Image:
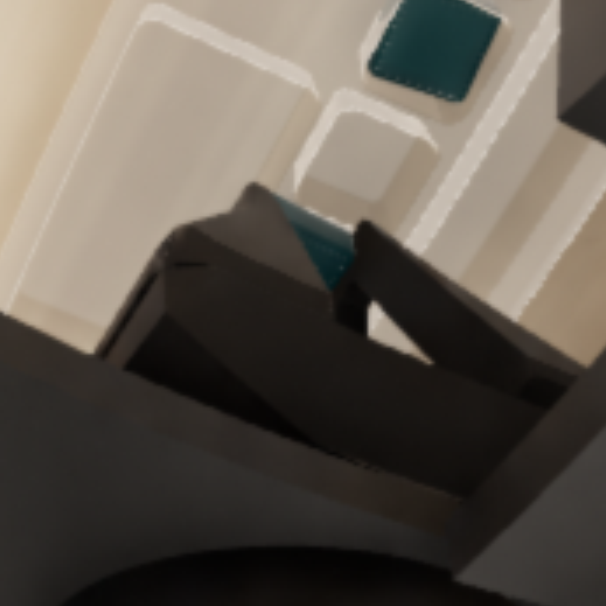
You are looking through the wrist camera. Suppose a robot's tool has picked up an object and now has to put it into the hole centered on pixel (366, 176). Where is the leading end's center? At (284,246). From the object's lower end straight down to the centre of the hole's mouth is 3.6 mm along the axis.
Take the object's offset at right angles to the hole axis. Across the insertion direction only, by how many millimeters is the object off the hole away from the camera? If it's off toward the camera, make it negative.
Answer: +10.6 mm
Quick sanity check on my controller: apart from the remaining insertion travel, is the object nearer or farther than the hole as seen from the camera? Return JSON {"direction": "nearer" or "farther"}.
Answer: {"direction": "farther"}
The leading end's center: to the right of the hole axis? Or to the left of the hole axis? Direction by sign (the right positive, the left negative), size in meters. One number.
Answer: -0.0176
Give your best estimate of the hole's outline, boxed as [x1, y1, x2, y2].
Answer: [286, 103, 446, 242]
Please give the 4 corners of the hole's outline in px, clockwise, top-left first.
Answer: (343,103), (446,148), (387,242), (286,202)
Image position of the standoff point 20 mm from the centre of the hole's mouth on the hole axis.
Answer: (379,230)
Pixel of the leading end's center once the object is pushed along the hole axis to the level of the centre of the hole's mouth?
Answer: (283,236)
